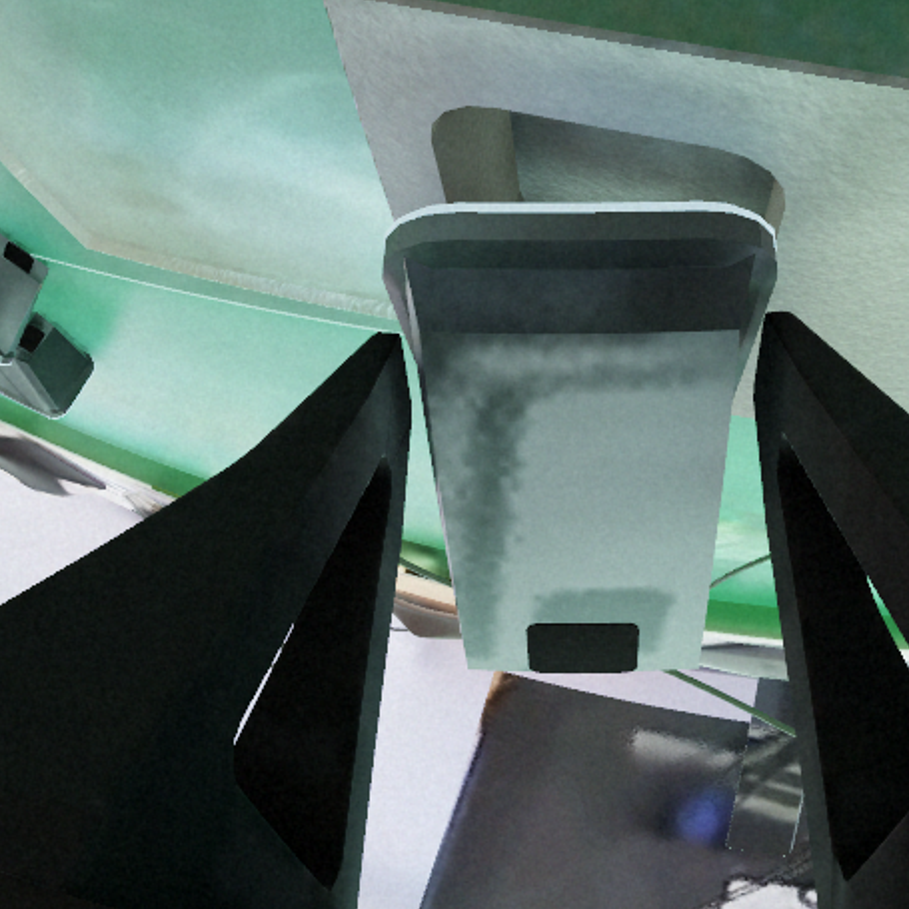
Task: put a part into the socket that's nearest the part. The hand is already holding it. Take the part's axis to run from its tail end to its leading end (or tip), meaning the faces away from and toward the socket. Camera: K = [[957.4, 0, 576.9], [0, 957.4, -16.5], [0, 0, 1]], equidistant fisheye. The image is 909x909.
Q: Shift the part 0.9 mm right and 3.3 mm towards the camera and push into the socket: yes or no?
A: No. That move goes the wrong way. Tilt the part's tail end 14 degrees left, pivoting on its leading end. Shift the part 0.9 mm right and 3.3 mm away from the camera. Then push it straight in.
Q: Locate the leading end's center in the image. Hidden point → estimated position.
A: (581, 333)
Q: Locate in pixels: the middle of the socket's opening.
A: (604, 273)
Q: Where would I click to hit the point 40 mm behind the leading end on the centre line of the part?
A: (582, 625)
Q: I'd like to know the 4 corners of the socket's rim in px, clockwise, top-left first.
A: (419, 92), (797, 161), (731, 391), (482, 339)
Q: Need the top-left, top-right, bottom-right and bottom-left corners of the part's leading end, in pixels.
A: (370, 193), (787, 190), (715, 413), (450, 415)
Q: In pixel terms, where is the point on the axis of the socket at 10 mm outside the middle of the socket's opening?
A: (587, 334)
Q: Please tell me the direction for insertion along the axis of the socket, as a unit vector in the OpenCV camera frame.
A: [0.24, -0.68, 0.69]
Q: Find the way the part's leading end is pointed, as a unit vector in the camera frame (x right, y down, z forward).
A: [0.00, -0.71, 0.71]
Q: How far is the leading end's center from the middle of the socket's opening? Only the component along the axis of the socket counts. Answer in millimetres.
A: 11.4 mm
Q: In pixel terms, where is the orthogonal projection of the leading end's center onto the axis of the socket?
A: (585, 343)
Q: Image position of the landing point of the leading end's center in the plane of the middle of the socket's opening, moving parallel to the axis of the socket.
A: (600, 262)
